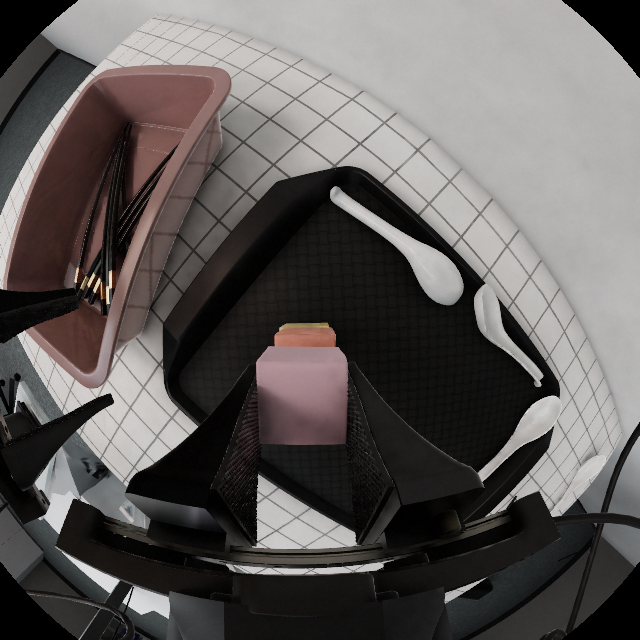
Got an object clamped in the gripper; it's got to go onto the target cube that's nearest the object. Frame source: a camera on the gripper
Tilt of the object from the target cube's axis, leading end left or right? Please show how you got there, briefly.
Leading end at (303, 380)
30 mm back along its center line: (302, 402)
If it were straight, that would be at (297, 403)
The difference has a component of 4.9 px right
At about 2.61 px/mm, that's 4.9 / 2.61 = 1.9 mm
Its rear end leans asin(1.9 / 30) = 4° that way, so its leading end points left
Final answer: Left
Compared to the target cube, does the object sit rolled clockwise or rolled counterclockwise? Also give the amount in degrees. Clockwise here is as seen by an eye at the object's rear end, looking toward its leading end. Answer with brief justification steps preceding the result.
Across its leading end, its midline runs from (268, 380) to (338, 380)
Matched to the target cube, that would run from (268, 381) to (338, 379)
So it's rolled about 2° clockwise
Final answer: Clockwise, 2°
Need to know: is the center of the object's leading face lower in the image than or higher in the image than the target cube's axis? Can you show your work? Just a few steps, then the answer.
Leading end at (303, 380), target cube at (305, 364)
Gap along the axis ≈ 23.1 mm
Pushed straight on, it lands at (306, 369)
Its miss has a component of 4.8 px toward the bottom of the picture
Scale that way ≈ 1.71 px/mm
Offset = 4.8 / 1.71 = 2.8 mm
Final answer: Lower
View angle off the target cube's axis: 14°
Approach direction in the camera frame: [0.01, -0.07, 1.00]
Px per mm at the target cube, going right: 1.8
